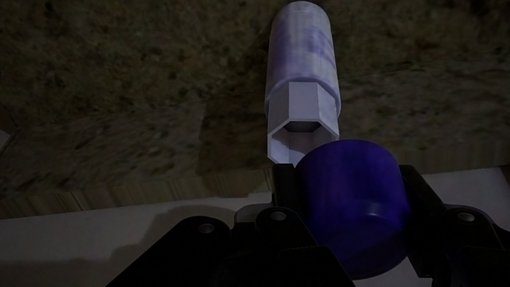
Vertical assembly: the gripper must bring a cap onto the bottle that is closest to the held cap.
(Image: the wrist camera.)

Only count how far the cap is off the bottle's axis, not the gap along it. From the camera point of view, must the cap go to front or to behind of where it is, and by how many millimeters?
To behind, 13 mm

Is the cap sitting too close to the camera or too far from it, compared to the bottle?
Too close

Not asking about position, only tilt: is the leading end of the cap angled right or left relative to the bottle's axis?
left

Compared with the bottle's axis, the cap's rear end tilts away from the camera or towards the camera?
away

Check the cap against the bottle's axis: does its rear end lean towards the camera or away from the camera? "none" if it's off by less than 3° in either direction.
away

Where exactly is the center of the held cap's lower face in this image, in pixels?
(343, 176)

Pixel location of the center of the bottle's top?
(303, 146)

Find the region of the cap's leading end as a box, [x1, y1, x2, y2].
[291, 136, 397, 210]

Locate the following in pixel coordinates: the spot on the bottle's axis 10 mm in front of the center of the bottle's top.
(303, 162)

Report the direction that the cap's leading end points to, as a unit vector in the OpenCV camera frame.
[-0.01, -0.67, 0.74]

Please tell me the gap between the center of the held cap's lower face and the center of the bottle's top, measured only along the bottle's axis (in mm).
34 mm
